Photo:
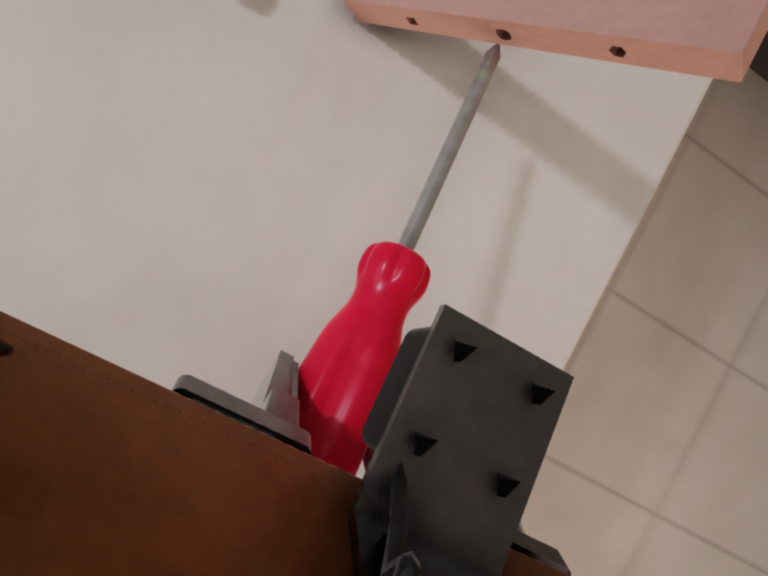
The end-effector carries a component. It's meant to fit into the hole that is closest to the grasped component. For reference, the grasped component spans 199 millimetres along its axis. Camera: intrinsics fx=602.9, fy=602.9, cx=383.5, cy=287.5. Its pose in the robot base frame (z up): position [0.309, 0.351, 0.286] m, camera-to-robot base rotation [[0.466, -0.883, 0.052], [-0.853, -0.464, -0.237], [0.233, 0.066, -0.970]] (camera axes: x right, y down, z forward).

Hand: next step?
Tilt the component's rear end 3° to the left and 15° away from the viewer, pivoting on its leading end. Move the component 2.0 mm toward the viewer. Then push it straight in.
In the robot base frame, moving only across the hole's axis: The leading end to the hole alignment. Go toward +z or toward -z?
+z
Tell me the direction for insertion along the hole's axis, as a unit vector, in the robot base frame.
[1.00, 0.00, 0.00]
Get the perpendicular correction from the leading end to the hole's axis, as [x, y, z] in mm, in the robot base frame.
[0.0, 0.3, 2.0]
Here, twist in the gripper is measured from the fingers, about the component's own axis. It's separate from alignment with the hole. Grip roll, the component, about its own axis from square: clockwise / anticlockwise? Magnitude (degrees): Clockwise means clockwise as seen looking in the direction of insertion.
Can't tell exactly from this view: somewhere between 44° clockwise and 13° clockwise. I'd look again from closer, or from another side.
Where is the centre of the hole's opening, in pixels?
(503, 34)
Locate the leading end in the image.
(497, 44)
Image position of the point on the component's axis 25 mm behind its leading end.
(474, 96)
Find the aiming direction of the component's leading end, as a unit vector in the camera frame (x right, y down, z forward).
[0.40, -0.87, 0.30]
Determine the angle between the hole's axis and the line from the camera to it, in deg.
62
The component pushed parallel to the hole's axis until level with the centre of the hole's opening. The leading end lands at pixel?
(502, 37)
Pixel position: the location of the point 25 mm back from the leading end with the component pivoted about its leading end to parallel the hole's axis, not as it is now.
(467, 102)
